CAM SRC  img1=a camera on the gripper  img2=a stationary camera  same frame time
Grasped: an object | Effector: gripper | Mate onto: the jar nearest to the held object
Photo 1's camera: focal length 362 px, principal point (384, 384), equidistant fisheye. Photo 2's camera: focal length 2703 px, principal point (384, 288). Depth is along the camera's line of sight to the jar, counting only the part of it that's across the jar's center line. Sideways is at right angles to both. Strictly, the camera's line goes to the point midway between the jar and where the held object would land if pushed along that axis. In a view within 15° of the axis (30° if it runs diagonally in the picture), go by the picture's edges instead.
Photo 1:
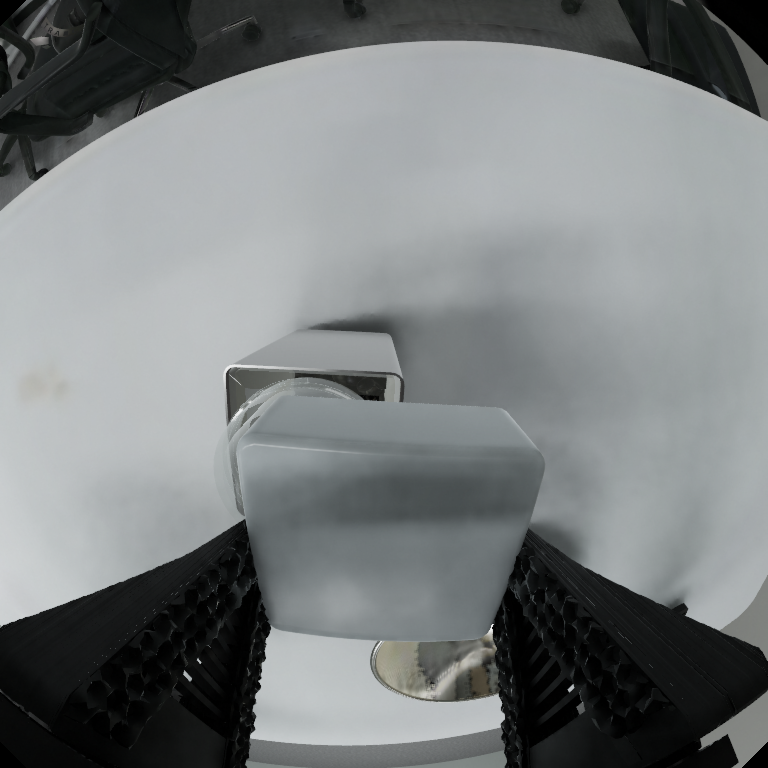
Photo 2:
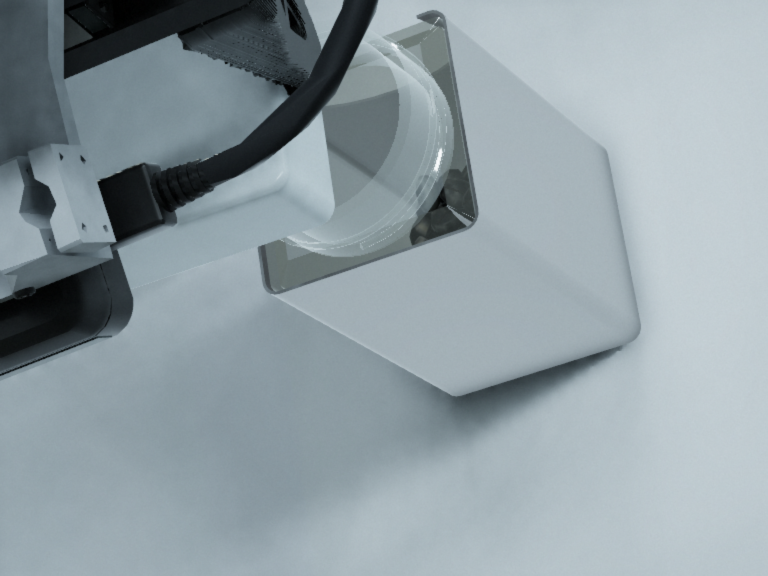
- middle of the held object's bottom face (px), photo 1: (385, 505)
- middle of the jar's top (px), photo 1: (298, 486)
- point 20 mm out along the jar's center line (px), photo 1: (282, 529)
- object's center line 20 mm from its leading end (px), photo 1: (384, 556)
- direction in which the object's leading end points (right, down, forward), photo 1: [0.01, -0.28, 0.96]
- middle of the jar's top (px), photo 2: (312, 123)
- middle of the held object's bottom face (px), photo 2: (211, 145)
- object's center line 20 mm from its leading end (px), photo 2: (168, 114)
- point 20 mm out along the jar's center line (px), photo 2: (270, 94)
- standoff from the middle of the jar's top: 5.3 mm
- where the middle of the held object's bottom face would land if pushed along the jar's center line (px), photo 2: (222, 152)
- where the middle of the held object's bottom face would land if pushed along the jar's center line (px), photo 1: (385, 495)

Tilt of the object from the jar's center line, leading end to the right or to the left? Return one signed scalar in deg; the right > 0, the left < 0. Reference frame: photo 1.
1.4

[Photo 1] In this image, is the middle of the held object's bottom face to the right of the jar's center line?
yes

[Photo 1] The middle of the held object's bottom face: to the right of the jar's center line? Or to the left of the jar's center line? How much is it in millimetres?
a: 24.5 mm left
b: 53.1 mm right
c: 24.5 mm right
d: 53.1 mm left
c

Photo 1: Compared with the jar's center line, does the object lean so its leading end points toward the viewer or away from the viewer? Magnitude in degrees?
toward, 1.4°
